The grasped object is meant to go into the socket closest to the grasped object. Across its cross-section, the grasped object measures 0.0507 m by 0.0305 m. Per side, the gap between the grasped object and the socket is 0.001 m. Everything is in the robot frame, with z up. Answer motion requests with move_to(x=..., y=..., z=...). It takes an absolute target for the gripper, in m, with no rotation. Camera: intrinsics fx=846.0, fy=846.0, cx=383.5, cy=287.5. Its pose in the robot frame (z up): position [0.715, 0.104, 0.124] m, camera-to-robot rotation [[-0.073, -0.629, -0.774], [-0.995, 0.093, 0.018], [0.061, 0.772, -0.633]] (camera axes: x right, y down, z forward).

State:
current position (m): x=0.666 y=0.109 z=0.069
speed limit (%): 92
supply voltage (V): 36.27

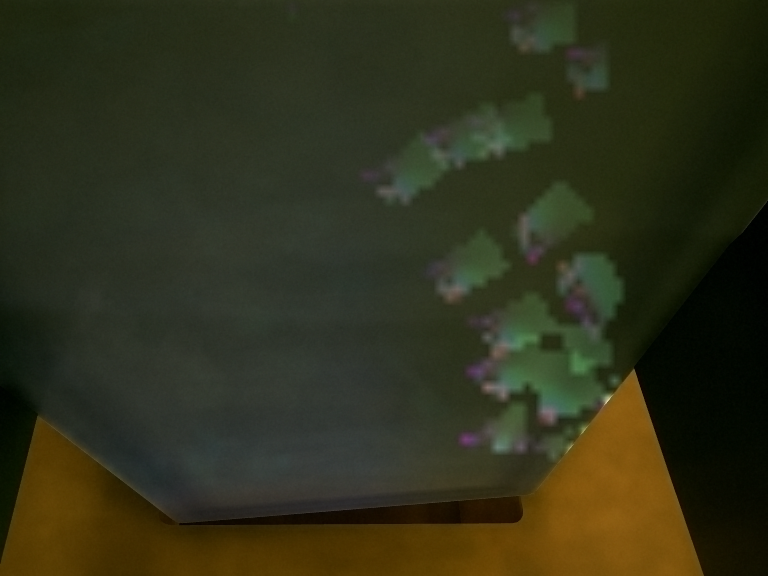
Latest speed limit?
92%

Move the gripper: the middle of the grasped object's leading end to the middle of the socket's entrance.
move_to(x=0.657, y=0.111, z=0.067)
